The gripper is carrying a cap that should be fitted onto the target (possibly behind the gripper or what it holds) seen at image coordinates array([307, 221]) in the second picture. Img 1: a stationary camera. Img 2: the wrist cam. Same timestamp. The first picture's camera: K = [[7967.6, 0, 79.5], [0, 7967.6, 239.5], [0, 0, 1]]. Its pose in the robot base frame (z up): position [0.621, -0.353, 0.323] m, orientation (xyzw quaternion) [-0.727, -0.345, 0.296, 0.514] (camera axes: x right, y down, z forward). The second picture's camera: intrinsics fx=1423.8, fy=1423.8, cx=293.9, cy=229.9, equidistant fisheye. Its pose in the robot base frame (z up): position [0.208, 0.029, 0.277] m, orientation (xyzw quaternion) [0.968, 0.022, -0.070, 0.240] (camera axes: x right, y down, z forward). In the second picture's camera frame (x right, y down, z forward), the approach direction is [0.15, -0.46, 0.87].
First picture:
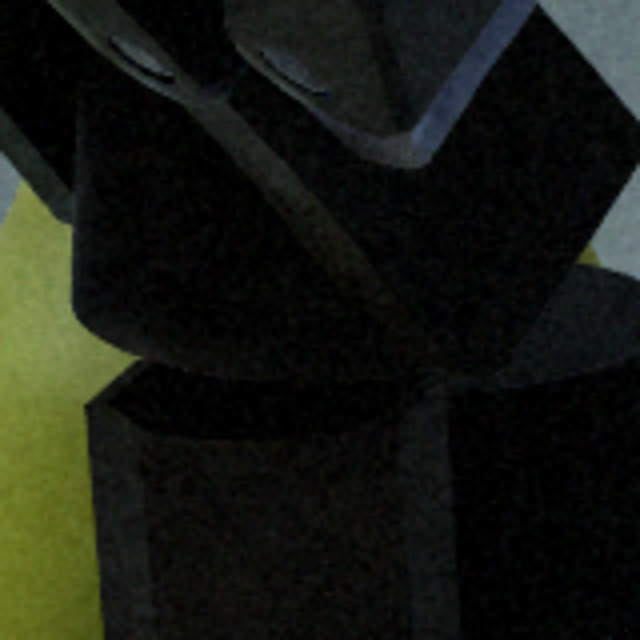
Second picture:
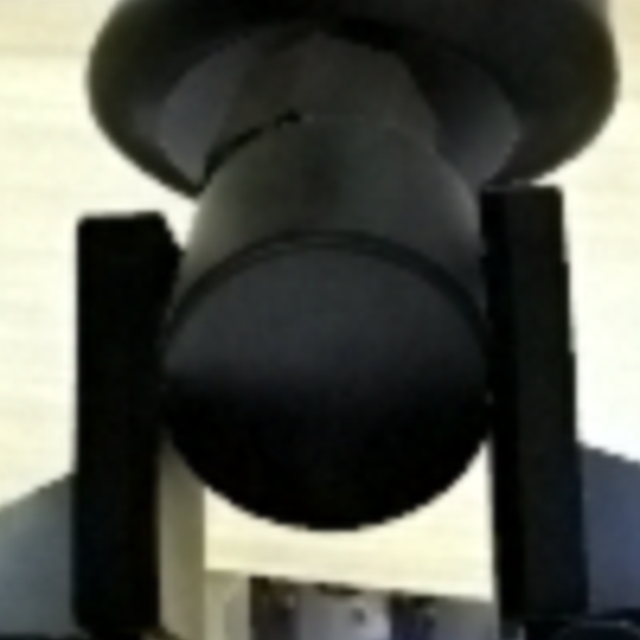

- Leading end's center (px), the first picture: (287, 312)
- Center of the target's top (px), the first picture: (265, 390)
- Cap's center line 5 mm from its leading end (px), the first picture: (290, 244)
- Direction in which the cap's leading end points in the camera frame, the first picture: [-0.04, 0.94, 0.33]
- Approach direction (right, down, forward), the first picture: [0.08, 0.95, 0.30]
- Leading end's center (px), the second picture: (335, 258)
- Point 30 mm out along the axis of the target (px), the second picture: (259, 379)
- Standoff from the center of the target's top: 6.7 mm
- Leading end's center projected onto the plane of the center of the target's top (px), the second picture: (343, 227)
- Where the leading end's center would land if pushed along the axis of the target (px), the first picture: (294, 403)

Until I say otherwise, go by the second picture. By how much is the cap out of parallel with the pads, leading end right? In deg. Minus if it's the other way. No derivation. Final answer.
-0.4

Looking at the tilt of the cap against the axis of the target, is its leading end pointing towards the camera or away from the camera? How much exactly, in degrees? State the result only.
Away, 5.1 deg

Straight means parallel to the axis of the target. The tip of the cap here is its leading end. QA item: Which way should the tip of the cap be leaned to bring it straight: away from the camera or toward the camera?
The tip should be leaned 5.1° toward the camera.

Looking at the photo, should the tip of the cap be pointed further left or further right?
It should be pointed further right.

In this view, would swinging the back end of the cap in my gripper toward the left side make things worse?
No
